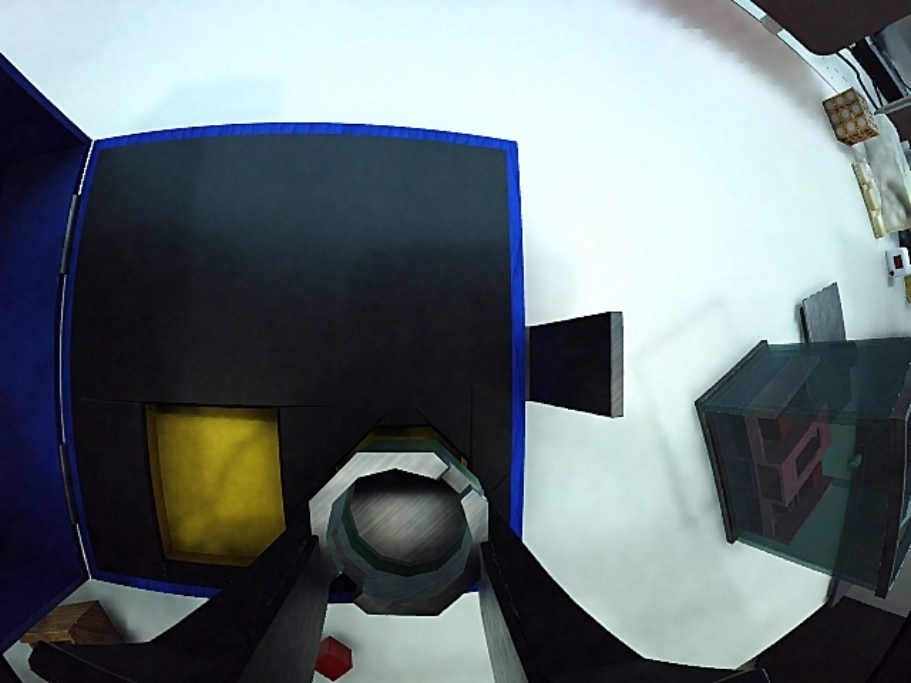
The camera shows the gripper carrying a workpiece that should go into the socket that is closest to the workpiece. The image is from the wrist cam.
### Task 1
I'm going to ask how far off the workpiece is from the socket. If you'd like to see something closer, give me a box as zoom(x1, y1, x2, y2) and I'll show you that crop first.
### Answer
zoom(290, 380, 520, 610)
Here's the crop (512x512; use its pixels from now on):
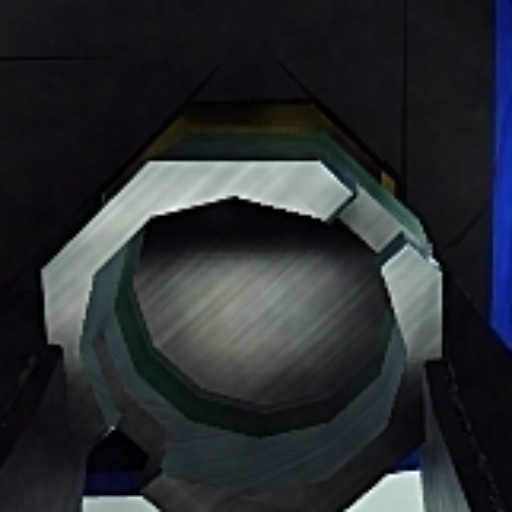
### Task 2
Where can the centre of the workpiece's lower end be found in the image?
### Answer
[263, 282]
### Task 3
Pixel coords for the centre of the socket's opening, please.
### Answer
[253, 252]
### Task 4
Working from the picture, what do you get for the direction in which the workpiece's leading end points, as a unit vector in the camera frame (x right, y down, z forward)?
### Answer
[-0.03, 0.14, 0.99]
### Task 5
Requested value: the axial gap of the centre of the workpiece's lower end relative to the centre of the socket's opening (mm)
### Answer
11.8 mm
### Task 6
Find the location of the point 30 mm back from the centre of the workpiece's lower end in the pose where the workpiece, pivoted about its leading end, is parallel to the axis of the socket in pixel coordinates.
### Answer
[304, 377]
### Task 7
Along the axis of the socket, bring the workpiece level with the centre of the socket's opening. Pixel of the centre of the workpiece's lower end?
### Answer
[251, 255]
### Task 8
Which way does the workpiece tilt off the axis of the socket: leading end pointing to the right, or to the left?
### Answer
right
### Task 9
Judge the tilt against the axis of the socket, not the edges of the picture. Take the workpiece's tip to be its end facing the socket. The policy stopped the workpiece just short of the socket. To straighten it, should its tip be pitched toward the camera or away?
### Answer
Its tip should be pitched toward the camera.
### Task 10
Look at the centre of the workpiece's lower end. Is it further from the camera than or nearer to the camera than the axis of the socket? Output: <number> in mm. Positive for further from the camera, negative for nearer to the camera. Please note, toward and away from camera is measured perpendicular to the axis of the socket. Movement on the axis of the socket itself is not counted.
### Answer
0.4
